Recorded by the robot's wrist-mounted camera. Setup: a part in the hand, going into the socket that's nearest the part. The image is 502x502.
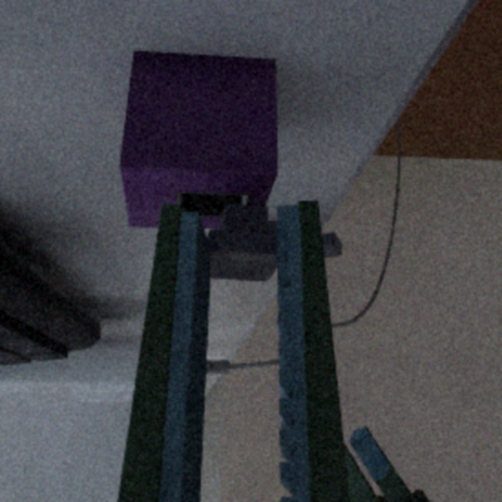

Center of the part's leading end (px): (243, 214)
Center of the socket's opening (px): (213, 205)
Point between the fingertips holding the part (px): (244, 231)
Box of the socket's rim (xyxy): [180, 193, 248, 216]
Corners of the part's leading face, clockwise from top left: (226, 203), (268, 207), (258, 224), (218, 220)
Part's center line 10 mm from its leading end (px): (241, 260)
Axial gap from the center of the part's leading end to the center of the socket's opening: 2 mm

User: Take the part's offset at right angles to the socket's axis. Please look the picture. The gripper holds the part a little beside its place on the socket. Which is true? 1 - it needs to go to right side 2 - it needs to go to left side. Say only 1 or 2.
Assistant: 2

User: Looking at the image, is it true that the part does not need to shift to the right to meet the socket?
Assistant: Yes

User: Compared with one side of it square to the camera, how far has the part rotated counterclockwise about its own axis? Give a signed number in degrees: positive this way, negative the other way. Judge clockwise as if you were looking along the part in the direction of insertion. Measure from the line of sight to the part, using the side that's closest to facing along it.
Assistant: -11.1

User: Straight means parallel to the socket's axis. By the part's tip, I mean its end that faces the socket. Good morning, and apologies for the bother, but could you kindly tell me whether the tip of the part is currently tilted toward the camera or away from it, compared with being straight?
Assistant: Away

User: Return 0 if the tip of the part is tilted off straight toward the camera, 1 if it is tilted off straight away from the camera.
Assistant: 1

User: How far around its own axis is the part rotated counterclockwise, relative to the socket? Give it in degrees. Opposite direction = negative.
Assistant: -6.0
